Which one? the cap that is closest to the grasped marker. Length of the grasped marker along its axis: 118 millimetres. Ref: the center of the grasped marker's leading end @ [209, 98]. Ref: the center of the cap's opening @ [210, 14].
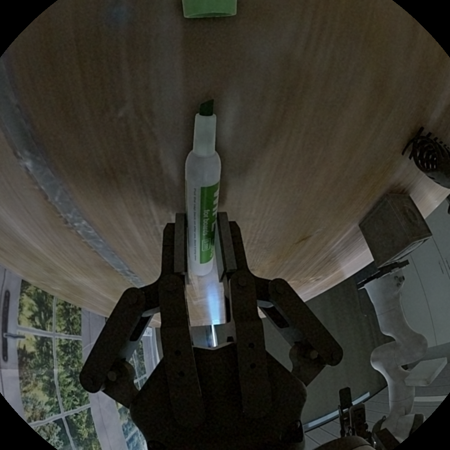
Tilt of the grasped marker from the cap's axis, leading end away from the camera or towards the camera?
Away
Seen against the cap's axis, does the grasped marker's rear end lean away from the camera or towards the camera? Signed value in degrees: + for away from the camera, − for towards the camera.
-8
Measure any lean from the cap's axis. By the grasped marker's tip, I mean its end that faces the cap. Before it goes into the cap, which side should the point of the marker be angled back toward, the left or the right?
It should be angled back toward the left.
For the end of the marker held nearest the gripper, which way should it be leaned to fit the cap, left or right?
right
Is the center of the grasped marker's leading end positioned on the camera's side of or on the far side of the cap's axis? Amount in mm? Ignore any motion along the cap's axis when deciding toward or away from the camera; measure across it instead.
Can't tell exactly from this view: somewhere between 1.0 mm to the camera's side and 14.0 mm to the far side. A closer look or another angle would help.
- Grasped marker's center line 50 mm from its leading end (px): [203, 198]
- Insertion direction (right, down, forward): [-0.02, -0.56, -0.83]
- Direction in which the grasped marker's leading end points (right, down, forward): [0.10, -0.67, -0.74]
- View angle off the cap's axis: 84 degrees
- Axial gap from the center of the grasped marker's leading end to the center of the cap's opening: 32.2 mm
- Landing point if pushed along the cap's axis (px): [204, 15]
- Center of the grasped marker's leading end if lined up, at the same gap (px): [214, 100]
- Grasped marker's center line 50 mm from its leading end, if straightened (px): [216, 189]
